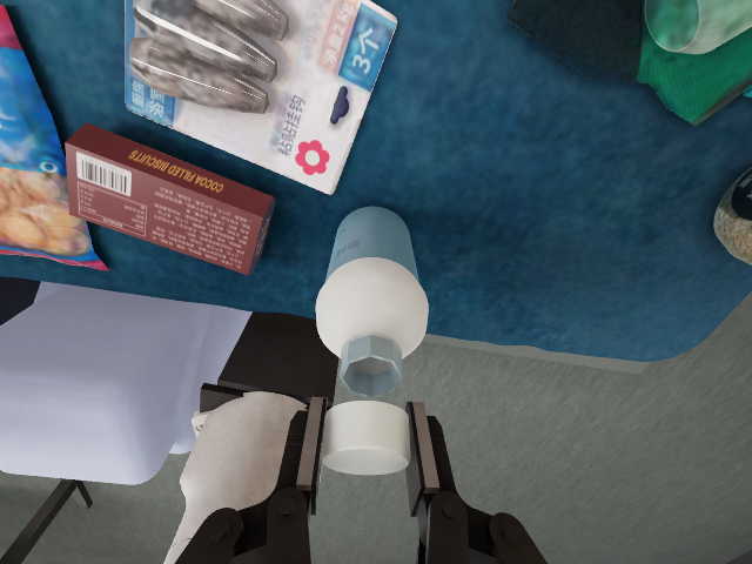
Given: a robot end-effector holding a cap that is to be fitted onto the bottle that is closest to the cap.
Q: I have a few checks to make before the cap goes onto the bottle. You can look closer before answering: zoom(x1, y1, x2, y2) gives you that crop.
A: zoom(270, 340, 440, 510)
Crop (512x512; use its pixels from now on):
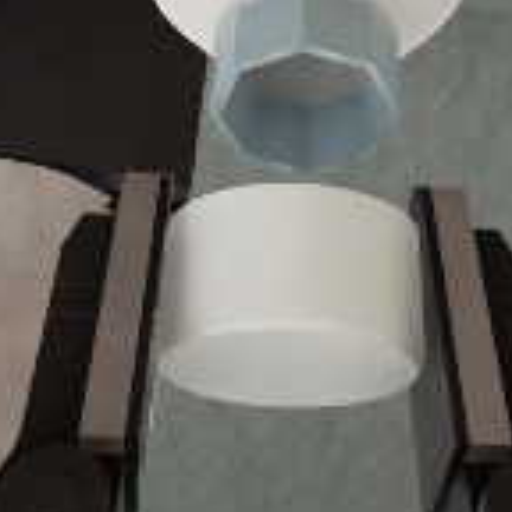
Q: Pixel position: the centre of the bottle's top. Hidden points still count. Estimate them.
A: (306, 113)
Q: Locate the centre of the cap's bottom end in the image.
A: (292, 238)
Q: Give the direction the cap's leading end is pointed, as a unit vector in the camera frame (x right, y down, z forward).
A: [0.01, -0.72, 0.70]
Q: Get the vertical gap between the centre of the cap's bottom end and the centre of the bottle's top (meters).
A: 0.0209 m
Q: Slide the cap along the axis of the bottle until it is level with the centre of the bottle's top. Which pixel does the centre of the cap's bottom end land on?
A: (295, 124)
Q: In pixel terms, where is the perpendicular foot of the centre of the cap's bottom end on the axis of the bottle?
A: (305, 227)
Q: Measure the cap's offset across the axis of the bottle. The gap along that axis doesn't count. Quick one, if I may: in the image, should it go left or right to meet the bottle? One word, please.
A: right
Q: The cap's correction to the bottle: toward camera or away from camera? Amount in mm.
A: Toward camera, 2.4 mm.
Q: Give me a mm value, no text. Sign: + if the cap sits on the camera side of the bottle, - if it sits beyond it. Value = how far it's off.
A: -2.4
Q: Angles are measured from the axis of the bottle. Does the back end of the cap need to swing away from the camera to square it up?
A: No
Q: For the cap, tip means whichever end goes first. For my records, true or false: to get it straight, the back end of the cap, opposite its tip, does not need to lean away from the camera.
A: True
